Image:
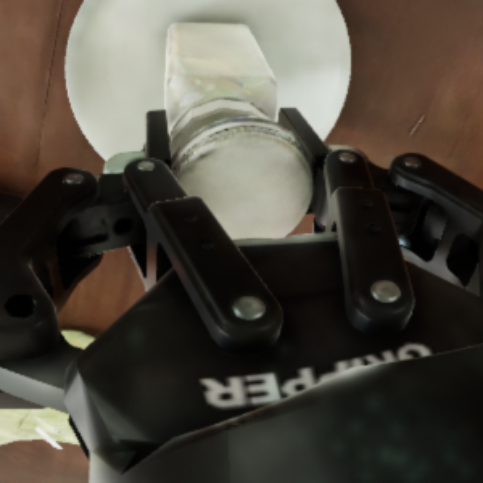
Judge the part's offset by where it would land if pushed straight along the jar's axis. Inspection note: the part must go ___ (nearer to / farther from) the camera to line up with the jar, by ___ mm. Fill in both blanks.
Farther from, 2.1 mm
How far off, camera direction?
2.1 mm too close to the camera.
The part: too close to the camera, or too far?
Too close
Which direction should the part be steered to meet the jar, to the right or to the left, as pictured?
It should be steered to the left.
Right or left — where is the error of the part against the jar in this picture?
Right
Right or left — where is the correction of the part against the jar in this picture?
Left
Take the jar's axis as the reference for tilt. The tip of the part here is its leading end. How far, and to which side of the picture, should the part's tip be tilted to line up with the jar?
3° to the right
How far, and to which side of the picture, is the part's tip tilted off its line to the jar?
3° to the left
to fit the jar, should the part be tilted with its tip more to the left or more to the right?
right
